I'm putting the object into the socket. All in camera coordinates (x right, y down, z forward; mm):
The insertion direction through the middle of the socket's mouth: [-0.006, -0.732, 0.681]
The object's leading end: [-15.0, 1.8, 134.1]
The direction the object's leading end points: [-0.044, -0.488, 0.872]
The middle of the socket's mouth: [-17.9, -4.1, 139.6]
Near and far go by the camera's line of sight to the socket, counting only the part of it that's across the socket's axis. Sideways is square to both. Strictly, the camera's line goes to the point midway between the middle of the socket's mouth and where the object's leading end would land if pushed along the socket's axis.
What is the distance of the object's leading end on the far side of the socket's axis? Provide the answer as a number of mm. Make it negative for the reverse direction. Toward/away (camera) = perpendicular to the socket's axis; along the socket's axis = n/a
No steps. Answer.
0
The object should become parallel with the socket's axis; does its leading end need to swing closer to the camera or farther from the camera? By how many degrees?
closer, 18 degrees
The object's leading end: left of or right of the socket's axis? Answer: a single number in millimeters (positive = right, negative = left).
3
